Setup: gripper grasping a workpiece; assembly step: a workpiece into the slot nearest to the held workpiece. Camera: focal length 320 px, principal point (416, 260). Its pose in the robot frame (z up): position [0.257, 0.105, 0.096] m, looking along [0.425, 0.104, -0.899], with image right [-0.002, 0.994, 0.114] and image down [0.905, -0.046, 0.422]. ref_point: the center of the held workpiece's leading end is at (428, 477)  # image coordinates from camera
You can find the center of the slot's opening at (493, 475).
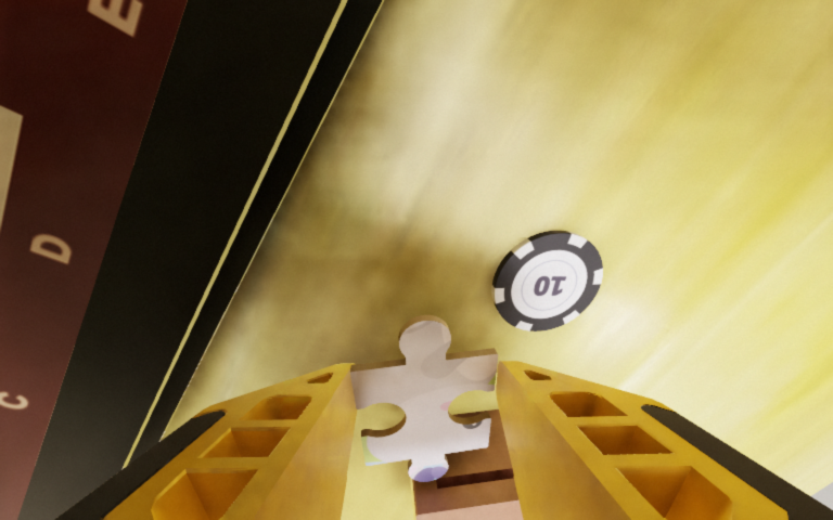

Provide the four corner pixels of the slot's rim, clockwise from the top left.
(435, 478), (547, 463), (551, 472), (437, 488)

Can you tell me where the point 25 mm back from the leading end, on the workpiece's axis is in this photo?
(427, 432)

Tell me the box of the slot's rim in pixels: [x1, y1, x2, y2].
[435, 463, 551, 488]

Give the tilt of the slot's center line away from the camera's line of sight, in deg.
32 degrees

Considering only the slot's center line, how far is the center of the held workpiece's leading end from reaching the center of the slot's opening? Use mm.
3 mm

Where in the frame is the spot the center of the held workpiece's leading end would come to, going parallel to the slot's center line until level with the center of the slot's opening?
(428, 482)

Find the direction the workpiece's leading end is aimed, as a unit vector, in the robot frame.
[1.00, 0.04, -0.02]

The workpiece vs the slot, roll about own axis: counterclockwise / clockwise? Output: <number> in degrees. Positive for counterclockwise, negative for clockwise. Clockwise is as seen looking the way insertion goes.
1

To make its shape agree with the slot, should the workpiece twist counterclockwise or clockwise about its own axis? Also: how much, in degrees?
Clockwise, 1 degree

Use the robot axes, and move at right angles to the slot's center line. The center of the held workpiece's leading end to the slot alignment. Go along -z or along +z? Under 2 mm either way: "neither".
neither

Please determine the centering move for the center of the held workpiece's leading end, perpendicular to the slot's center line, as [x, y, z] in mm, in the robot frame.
[-0.8, 24.1, 0.8]

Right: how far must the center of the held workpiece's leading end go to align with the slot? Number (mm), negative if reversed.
23

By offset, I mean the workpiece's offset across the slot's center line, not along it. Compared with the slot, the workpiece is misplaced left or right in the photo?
Left

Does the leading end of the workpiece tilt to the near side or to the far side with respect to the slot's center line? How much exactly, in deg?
Far side, 1 degree

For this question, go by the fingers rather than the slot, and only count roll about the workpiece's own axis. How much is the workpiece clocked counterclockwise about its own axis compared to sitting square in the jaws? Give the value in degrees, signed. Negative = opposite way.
7

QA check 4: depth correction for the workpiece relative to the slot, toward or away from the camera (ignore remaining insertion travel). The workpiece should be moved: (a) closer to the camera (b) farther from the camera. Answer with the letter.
b

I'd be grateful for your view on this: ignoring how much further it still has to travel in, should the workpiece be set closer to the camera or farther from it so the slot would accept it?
farther
